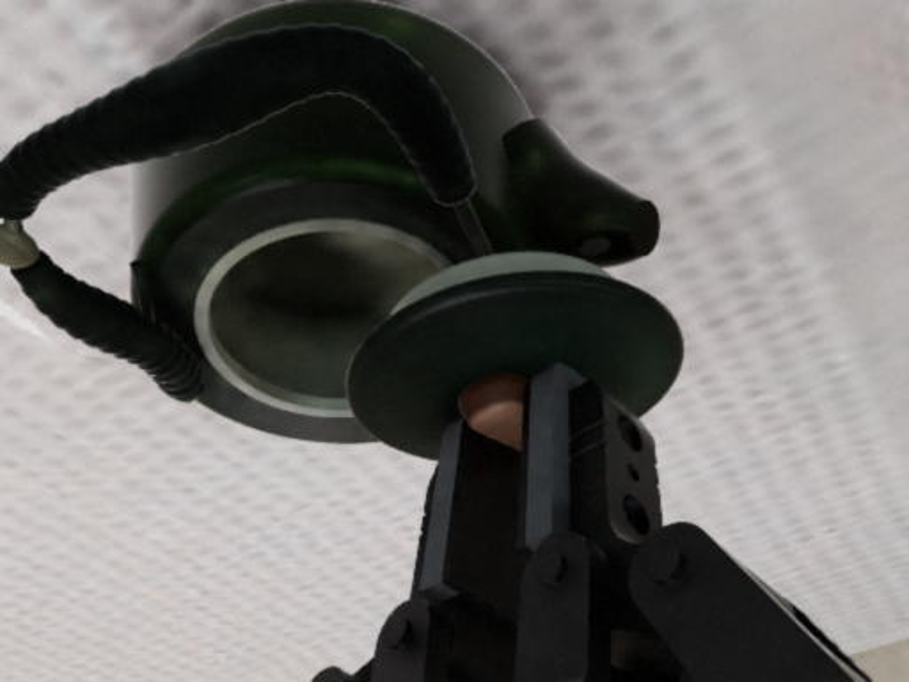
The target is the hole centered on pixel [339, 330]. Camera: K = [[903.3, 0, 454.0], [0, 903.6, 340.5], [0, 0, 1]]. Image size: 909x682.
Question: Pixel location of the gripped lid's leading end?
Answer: (506, 329)
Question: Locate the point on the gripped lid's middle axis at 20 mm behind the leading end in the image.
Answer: (521, 420)
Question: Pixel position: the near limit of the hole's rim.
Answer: (324, 231)
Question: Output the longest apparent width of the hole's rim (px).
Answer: 258 px
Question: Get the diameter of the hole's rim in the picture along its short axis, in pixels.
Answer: 178 px
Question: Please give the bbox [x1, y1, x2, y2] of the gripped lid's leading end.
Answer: [382, 248, 629, 393]
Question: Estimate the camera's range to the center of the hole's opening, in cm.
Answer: 19.2 cm
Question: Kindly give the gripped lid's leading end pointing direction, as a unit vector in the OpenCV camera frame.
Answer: [-0.10, -0.82, 0.56]
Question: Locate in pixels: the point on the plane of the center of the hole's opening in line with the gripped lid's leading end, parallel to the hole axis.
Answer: (498, 275)
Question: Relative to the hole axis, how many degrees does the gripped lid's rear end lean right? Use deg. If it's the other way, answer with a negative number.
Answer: 2
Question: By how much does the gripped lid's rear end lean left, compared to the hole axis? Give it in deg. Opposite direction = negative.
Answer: -2
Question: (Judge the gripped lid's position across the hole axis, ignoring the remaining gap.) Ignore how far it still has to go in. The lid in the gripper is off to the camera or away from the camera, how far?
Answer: To the camera, 13.4 mm.
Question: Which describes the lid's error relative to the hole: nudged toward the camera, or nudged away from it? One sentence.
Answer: It's nudged toward the camera.
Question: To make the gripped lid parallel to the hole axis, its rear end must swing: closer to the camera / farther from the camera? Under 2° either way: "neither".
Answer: closer
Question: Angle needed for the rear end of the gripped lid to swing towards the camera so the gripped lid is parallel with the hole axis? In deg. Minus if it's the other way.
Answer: 9
